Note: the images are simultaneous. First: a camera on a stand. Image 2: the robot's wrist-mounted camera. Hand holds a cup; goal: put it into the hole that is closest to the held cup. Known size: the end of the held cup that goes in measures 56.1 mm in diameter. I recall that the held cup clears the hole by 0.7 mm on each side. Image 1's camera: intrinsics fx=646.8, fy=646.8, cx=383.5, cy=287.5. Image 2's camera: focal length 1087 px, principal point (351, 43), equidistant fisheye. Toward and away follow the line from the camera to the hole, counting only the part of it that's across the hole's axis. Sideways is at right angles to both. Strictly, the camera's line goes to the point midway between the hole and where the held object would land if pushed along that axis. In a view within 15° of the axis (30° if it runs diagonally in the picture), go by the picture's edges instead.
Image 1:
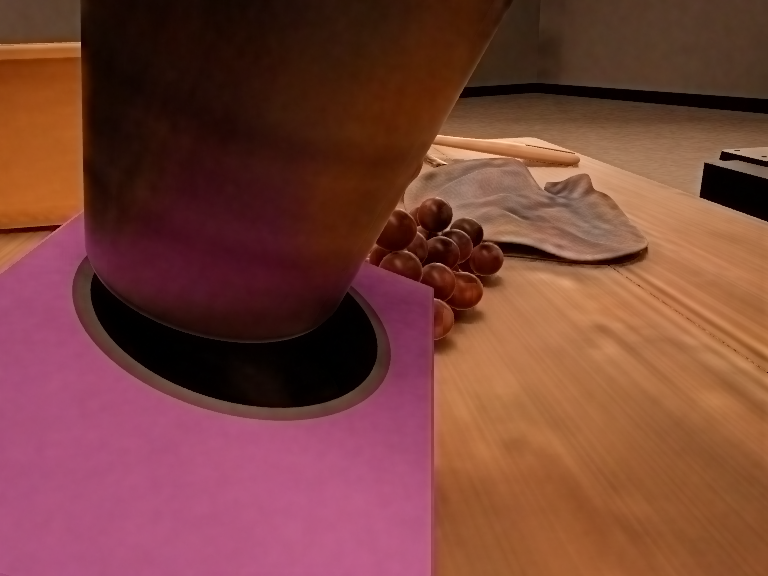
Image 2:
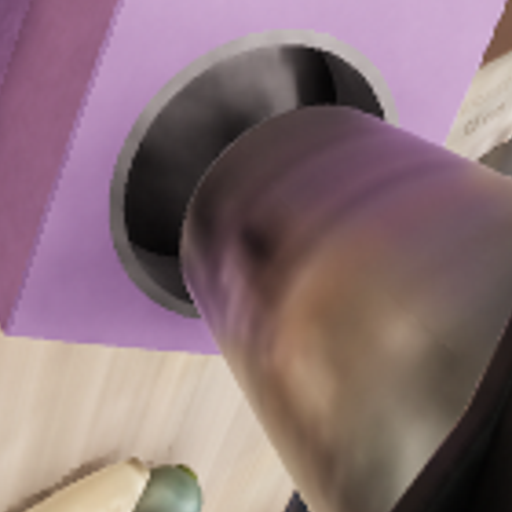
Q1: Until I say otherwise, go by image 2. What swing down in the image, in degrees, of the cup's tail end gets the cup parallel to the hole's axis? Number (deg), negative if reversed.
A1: 1
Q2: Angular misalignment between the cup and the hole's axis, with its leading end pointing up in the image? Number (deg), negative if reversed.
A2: -1
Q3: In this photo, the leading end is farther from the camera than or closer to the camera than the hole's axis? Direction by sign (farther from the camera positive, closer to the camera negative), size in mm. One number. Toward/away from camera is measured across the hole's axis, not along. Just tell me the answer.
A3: 9.3
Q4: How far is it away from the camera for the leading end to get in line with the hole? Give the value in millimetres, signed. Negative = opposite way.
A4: -9.3
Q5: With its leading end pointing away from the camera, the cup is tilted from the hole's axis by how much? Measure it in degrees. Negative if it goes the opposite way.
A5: -1
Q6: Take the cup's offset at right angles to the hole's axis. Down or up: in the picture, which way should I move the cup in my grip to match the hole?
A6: up
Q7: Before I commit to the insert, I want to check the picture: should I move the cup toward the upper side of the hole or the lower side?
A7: Move it toward the upper side in the picture.
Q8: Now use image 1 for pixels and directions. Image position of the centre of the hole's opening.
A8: (244, 307)
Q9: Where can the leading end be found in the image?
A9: (219, 269)
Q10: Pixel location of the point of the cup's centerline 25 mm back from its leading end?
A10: (248, 159)
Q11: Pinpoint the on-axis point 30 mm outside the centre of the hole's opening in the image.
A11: (288, 174)
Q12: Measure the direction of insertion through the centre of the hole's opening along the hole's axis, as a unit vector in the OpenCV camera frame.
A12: [-0.36, 0.81, 0.46]
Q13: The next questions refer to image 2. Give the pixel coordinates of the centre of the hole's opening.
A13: (263, 183)
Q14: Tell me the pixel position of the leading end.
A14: (293, 218)
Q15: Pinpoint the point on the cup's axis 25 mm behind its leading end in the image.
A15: (360, 281)
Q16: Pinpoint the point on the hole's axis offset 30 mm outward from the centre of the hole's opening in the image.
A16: (340, 259)
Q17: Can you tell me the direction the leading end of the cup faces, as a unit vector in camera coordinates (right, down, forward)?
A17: [-0.53, -0.34, 0.78]
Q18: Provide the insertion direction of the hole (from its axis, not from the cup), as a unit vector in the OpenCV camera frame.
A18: [-0.51, -0.34, 0.79]
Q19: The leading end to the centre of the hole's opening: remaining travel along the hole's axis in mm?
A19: 3.1 mm
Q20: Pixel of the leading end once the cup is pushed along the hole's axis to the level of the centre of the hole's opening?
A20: (286, 211)
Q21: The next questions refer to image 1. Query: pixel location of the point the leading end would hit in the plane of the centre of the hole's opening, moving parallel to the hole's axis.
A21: (215, 282)
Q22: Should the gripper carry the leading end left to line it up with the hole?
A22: No
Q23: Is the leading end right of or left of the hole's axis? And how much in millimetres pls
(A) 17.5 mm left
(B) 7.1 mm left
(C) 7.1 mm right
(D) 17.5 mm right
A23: B
